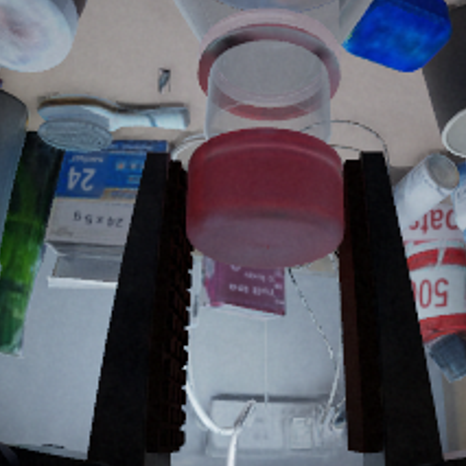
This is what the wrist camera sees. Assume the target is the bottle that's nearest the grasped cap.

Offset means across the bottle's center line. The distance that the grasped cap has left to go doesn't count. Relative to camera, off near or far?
Far
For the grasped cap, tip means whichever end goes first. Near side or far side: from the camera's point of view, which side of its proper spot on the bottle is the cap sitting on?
Far side
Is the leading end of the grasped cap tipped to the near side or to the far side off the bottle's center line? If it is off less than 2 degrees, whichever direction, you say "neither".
neither
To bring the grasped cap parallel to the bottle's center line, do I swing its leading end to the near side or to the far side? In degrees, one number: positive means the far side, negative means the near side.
0
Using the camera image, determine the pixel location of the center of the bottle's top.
(267, 136)
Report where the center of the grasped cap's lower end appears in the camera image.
(265, 169)
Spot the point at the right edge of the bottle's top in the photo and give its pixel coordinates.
(331, 137)
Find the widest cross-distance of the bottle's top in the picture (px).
128
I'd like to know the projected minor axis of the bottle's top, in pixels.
71
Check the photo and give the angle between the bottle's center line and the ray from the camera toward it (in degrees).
57
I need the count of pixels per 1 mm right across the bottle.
4.9
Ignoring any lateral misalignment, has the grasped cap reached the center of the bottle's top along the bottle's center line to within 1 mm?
No
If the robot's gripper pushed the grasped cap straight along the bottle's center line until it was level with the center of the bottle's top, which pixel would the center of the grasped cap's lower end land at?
(266, 148)
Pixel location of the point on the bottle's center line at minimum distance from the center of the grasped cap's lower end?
(267, 157)
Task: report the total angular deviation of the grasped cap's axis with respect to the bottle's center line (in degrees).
1
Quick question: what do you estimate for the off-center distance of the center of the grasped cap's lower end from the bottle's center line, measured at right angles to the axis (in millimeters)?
4.7
